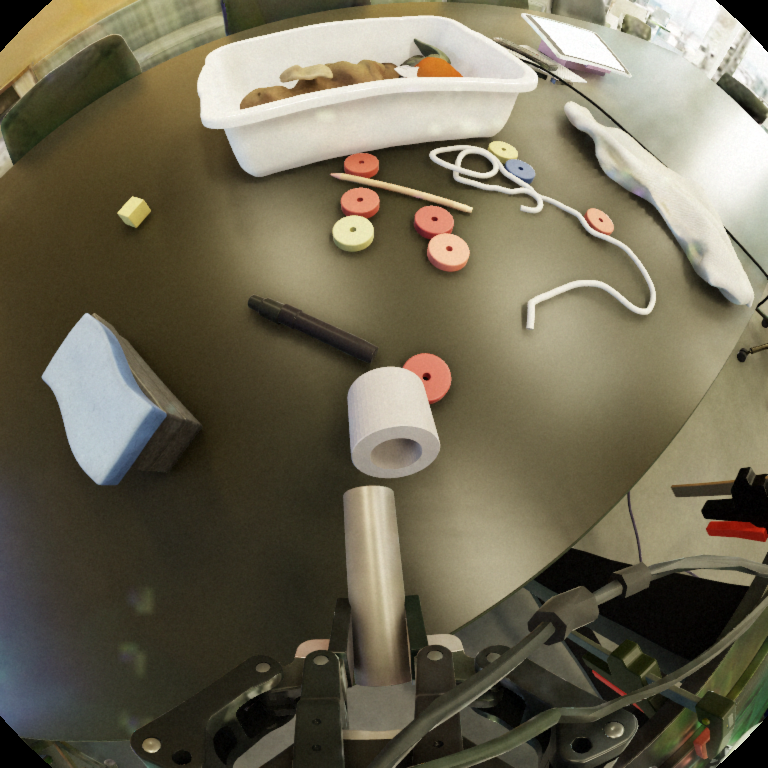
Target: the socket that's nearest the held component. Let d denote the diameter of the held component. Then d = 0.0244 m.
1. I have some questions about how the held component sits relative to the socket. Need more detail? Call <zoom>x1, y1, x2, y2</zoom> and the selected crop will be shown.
<zoom>240, 390, 530, 680</zoom>
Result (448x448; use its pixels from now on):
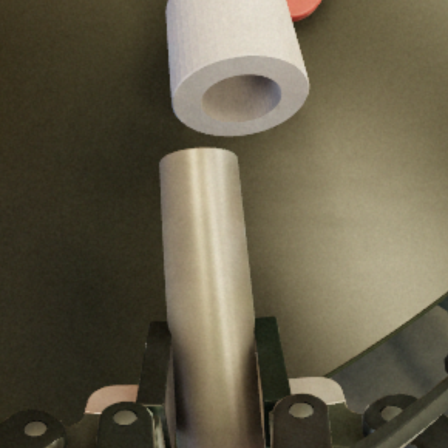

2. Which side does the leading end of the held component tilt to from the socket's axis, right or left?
right

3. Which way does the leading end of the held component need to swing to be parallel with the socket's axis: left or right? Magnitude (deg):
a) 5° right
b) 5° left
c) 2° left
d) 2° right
c

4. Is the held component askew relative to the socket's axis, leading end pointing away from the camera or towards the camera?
towards

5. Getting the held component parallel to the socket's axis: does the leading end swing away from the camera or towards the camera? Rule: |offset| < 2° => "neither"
away

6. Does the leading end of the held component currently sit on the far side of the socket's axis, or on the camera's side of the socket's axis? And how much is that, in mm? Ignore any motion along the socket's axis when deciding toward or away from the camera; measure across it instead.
far side, 1 mm

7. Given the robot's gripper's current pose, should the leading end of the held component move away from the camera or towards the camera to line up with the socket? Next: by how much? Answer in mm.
towards, 1 mm

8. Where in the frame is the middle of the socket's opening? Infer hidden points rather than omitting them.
(241,99)

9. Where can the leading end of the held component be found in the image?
(198,161)

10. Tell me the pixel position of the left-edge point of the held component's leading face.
(159,164)

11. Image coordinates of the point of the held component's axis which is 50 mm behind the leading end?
(211,320)

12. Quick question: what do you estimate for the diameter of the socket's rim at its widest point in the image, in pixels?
82 px

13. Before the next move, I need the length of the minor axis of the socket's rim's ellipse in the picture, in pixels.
47 px

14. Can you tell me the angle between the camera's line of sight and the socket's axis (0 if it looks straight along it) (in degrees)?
55°

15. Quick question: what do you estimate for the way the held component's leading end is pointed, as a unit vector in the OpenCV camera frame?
[-0.09, -0.78, 0.62]

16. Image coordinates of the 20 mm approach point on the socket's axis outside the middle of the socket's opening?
(250,150)

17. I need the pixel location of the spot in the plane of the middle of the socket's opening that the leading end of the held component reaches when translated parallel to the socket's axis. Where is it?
(193,108)

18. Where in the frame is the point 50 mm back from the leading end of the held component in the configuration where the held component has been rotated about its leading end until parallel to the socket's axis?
(216,316)
